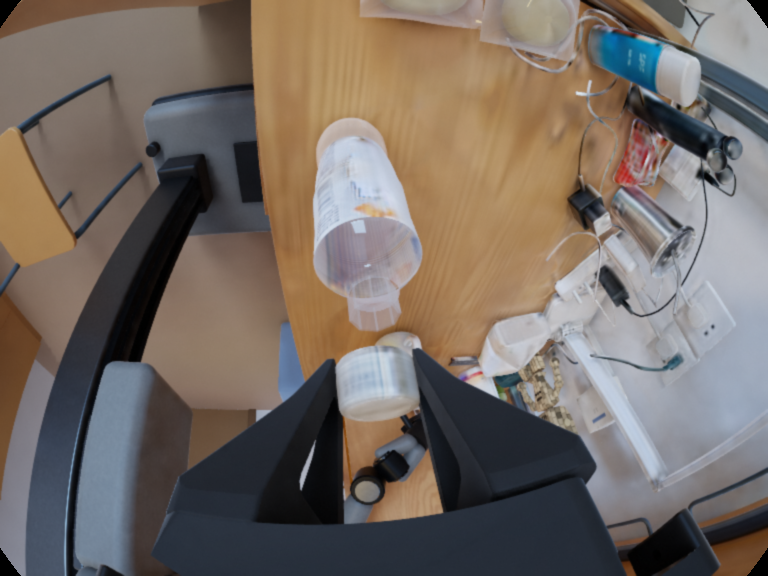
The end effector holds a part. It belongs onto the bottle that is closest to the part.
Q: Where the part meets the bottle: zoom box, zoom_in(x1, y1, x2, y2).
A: zoom_in(270, 240, 510, 480)
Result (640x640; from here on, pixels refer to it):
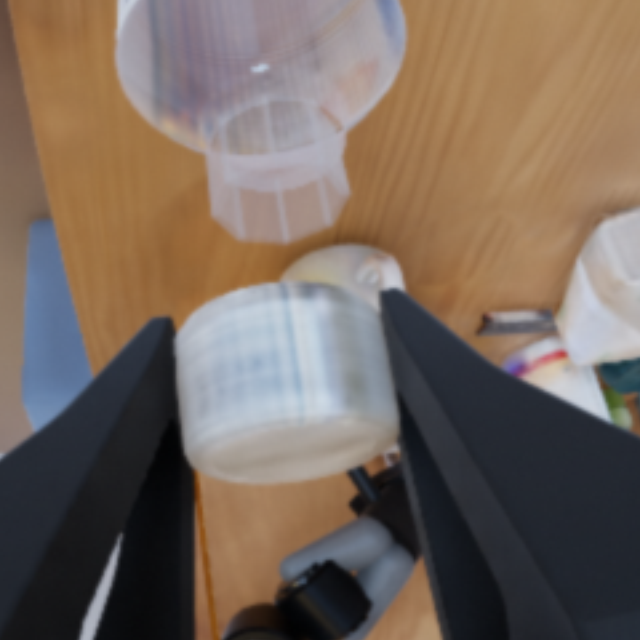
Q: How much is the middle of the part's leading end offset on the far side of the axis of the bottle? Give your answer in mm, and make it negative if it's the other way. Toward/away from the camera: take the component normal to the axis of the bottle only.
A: -11.2
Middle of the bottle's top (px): [281, 205]
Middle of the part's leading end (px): [276, 326]
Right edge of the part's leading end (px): [371, 312]
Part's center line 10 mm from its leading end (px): [285, 390]
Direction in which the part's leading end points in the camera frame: [-0.14, -0.75, 0.64]
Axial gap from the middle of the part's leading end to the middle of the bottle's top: 29.4 mm
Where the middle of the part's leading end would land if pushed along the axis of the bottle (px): [253, 168]
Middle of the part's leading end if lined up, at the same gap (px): [306, 357]
